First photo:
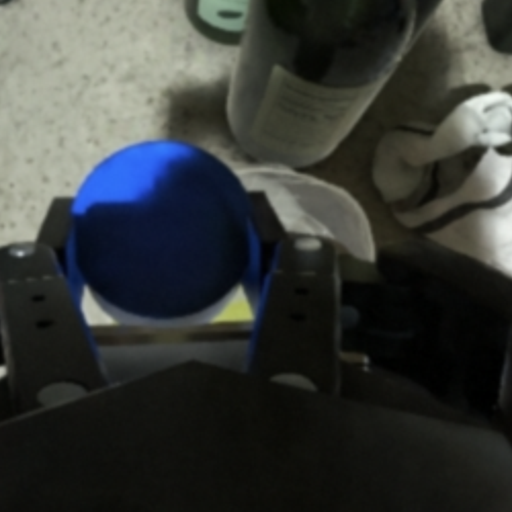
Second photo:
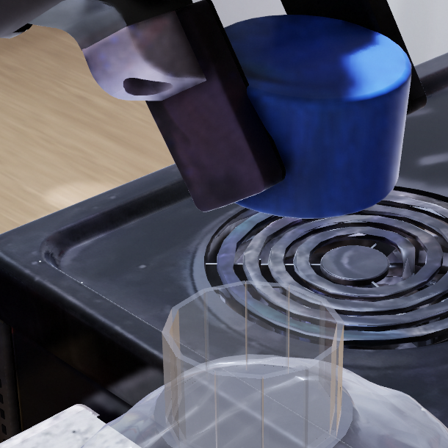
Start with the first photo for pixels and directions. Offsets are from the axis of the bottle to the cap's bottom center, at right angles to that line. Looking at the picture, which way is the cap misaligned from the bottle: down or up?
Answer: Down
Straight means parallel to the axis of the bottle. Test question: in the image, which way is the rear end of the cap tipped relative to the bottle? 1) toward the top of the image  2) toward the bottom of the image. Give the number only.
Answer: 1
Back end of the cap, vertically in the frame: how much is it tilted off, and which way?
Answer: 4°, up
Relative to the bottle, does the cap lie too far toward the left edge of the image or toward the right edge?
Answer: It lies too far toward the left edge.
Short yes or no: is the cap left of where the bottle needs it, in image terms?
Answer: Yes
